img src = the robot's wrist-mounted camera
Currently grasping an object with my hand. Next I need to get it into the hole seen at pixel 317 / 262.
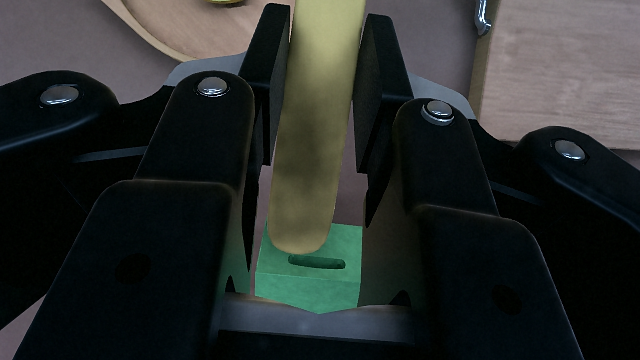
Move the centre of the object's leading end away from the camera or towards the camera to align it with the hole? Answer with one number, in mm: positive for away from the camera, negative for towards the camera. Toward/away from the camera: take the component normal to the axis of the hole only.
3.5
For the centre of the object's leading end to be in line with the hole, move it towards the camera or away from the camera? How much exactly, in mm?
3.5 mm away
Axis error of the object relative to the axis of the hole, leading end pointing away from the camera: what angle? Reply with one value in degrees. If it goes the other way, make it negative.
-6
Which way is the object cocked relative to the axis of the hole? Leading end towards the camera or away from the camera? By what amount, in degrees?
6° towards
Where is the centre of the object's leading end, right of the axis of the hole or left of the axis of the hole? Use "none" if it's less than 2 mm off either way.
Left
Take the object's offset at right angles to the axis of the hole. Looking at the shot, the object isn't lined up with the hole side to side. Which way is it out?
Left
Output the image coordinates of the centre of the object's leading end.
(295, 252)
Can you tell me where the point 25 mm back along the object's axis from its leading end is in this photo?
(301, 205)
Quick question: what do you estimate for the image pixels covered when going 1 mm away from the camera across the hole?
1.9
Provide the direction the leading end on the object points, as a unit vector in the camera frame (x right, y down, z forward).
[-0.15, 0.81, 0.57]
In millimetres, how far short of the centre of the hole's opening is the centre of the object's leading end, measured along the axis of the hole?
8.9 mm
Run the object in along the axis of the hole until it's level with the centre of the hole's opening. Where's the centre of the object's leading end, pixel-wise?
(293, 264)
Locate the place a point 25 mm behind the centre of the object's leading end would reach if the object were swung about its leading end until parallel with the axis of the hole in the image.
(301, 210)
